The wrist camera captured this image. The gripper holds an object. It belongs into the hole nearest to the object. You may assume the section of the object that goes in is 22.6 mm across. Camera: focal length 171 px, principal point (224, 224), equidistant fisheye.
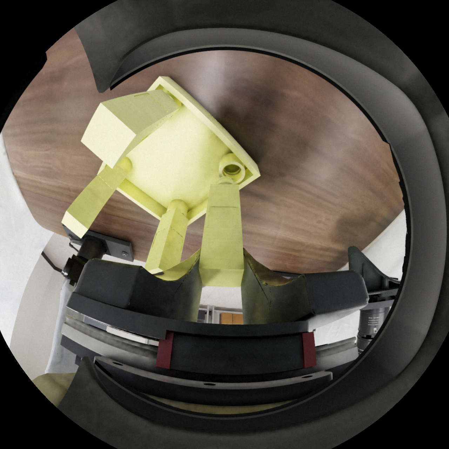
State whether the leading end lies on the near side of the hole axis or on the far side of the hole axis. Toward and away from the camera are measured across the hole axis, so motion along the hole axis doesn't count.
Far side
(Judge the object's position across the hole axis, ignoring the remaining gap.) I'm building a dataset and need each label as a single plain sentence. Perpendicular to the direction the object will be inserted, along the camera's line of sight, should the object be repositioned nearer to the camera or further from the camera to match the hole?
It should be repositioned nearer to the camera.
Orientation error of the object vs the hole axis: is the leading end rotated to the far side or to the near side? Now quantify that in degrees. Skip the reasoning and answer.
0°
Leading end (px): (225, 183)
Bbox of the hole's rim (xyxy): [221, 164, 242, 182]
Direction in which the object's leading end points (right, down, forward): [0.02, -0.72, 0.69]
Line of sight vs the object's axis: 32°
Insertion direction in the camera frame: [0.02, -0.72, 0.69]
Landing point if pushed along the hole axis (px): (225, 181)
